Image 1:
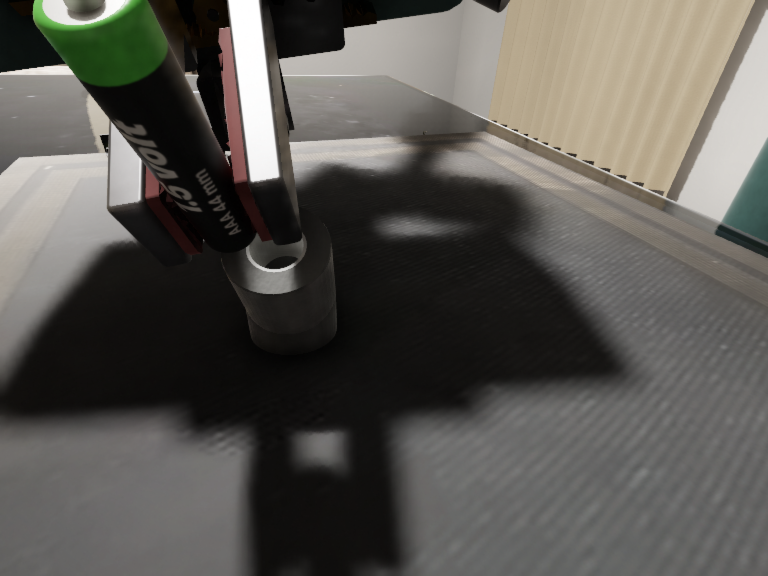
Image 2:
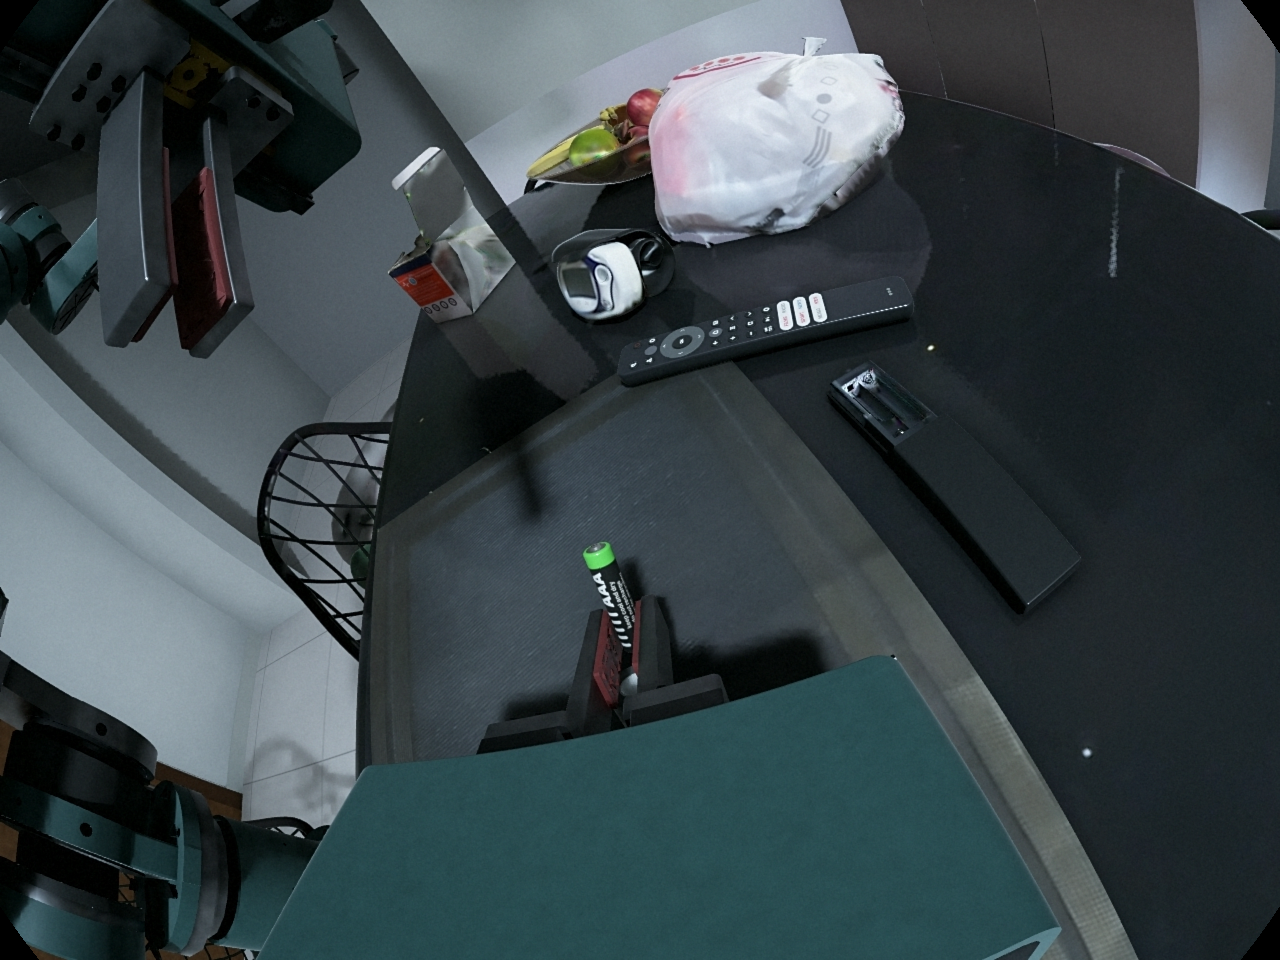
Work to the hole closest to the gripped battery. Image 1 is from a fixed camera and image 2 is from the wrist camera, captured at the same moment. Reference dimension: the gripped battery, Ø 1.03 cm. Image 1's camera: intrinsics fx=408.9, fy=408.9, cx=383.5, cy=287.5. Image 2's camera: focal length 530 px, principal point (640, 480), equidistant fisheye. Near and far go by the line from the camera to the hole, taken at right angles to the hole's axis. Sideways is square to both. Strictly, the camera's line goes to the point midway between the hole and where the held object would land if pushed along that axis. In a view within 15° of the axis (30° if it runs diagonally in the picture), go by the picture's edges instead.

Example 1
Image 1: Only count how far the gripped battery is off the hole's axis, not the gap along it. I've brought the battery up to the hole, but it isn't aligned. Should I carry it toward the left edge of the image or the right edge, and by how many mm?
The right edge, 7.5 mm

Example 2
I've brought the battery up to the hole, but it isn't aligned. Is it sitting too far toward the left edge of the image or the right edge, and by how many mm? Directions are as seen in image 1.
The left edge, 7.5 mm

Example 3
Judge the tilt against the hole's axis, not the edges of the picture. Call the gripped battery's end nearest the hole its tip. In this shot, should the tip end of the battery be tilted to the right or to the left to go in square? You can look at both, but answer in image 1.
It should be tilted to the left.

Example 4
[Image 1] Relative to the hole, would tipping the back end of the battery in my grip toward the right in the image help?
Yes

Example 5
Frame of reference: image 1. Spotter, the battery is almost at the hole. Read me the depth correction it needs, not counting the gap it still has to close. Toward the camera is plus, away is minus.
-3.5 mm

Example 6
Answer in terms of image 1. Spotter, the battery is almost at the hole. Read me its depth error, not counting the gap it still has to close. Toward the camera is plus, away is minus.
+3.5 mm

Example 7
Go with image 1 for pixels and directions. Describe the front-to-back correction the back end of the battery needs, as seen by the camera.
Leaning away from the camera

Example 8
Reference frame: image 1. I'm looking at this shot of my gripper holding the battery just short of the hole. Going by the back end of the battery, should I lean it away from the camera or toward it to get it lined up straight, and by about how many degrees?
Away from the camera, 4°

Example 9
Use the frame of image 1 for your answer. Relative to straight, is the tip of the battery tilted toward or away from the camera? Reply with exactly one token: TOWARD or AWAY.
AWAY
